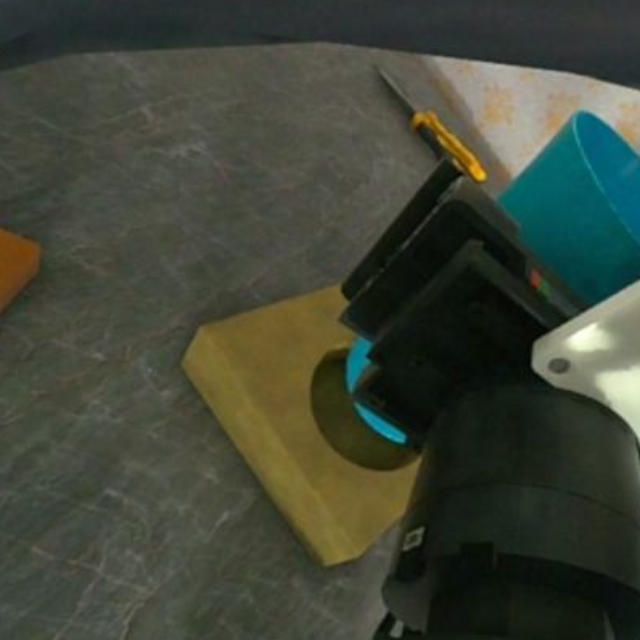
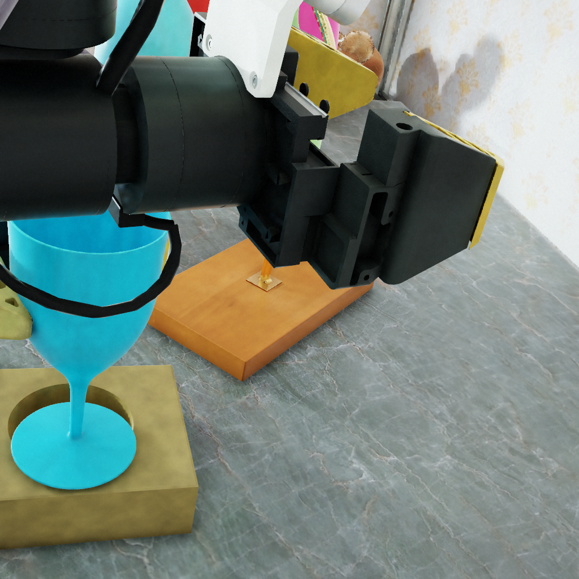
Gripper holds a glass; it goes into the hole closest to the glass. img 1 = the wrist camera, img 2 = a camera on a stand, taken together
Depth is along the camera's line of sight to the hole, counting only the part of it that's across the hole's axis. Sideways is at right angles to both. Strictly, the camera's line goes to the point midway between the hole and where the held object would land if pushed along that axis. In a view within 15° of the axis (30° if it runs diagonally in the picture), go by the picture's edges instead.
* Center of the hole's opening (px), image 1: (380, 400)
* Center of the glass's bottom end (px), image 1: (406, 381)
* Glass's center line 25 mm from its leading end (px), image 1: (430, 364)
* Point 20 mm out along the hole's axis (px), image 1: (399, 387)
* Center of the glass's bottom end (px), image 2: (74, 444)
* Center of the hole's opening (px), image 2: (71, 423)
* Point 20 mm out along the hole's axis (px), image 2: (72, 399)
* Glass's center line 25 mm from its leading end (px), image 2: (76, 414)
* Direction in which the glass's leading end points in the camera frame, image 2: [-0.18, 0.82, 0.54]
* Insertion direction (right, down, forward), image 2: [-0.17, 0.83, 0.54]
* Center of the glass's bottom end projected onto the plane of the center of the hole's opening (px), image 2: (74, 446)
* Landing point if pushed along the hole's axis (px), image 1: (404, 383)

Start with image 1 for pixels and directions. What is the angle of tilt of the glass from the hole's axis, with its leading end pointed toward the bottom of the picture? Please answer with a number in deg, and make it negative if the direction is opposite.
1

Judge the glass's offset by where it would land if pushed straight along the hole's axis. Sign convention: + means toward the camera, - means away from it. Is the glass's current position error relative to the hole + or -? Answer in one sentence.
The error is -.

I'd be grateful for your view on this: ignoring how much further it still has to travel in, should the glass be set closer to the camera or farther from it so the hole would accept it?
closer

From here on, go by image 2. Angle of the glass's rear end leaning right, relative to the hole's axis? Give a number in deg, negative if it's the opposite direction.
1
